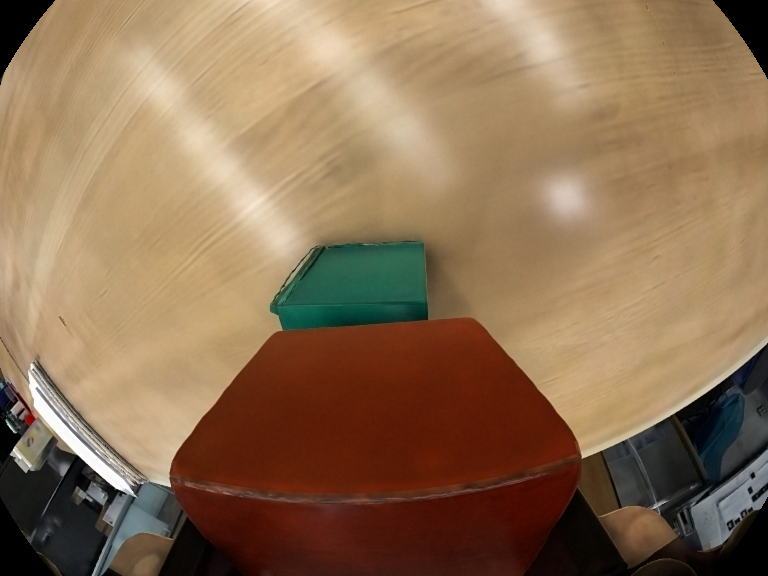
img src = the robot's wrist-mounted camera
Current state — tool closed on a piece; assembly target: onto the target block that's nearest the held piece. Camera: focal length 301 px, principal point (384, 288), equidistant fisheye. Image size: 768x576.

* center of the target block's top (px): (354, 364)
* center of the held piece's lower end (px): (380, 406)
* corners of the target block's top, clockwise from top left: (269, 304), (428, 300), (428, 409), (305, 405)
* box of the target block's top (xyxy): [269, 300, 428, 409]
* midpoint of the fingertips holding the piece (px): (380, 458)
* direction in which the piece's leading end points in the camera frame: [-0.02, -0.24, 0.97]
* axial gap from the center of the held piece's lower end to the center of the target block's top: 15 mm
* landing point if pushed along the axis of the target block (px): (385, 370)
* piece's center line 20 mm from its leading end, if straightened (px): (371, 470)
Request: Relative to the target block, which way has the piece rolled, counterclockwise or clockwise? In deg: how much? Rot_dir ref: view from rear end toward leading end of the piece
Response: 1 deg clockwise
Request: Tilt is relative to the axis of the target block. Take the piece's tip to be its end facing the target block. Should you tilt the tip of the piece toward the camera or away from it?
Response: toward
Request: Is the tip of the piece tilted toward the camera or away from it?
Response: away
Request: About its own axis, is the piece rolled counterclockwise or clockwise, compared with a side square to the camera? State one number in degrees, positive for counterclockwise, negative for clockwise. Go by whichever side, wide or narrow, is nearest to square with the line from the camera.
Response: 3
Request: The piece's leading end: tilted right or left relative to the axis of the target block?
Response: left
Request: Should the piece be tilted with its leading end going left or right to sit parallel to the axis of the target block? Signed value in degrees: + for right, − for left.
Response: 4
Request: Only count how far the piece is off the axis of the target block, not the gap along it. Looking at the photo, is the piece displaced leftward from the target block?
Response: No
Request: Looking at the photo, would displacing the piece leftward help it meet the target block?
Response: Yes
